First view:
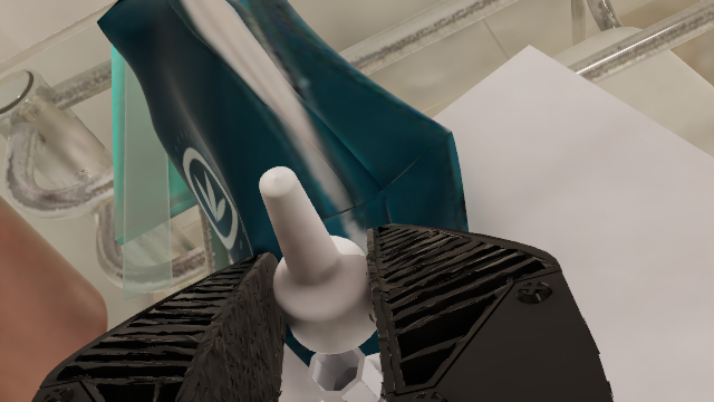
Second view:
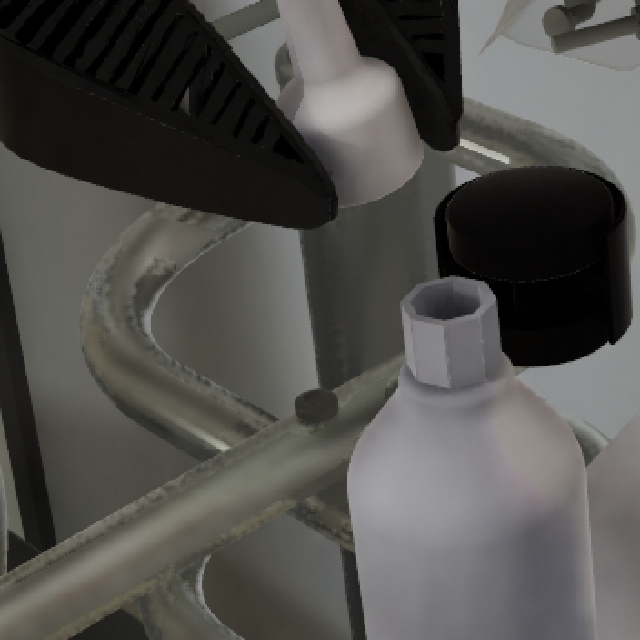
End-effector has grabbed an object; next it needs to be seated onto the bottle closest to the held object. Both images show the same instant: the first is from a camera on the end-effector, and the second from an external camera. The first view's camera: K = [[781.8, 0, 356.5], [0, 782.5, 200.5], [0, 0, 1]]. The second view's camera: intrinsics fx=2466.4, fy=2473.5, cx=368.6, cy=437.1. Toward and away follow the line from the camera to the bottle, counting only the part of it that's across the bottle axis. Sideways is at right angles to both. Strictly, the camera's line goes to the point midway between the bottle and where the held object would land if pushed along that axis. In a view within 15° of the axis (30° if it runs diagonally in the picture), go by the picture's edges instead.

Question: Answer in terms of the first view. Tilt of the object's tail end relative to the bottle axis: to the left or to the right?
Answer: Right
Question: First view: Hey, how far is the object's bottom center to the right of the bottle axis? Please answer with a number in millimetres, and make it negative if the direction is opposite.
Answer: 7.9
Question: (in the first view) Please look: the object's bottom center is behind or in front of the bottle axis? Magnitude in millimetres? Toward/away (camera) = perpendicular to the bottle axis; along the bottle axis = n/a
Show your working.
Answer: The first view: bottom at (337, 312), bottle at (335, 368)
The second view: bottom at (361, 172), bottle at (448, 300)
Let g be the gap along the axis, d the offset away from the first view's camera, and s the offset to the right in the first view
s ≈ 7.9 mm
In the first view it looks 7.8 mm out along the axis: 0.58 g + 0.81 d - 0.03 s = 7.8
In the second view it looks 19.9 mm out along the axis: 0.86 g - 0.24 d - 0.44 s = 19.9
Solving: g = 25.0 mm, d = -8.0 mm
Final answer: 8.0 mm in front
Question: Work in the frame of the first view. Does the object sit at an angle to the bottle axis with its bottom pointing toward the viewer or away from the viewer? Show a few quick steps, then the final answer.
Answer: Bottom at (337, 312)
30 mm back along its center line: (296, 223)
If it were straight, that would be at (267, 228)
The difference has a component of 13.3 px toward the viewer
At about 4.08 px/mm, that's 13.3 / 4.08 = 3.3 mm
Its tail end leans asin(3.3 / 30) = 6° that way, so its bottom points away from the viewer
Final answer: Away
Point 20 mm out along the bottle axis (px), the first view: (297, 327)
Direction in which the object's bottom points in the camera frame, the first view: [0.21, 0.61, 0.76]
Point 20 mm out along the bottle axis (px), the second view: (436, 184)
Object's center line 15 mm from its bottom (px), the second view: (333, 85)
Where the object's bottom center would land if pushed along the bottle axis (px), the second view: (378, 317)
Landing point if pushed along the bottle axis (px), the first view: (381, 366)
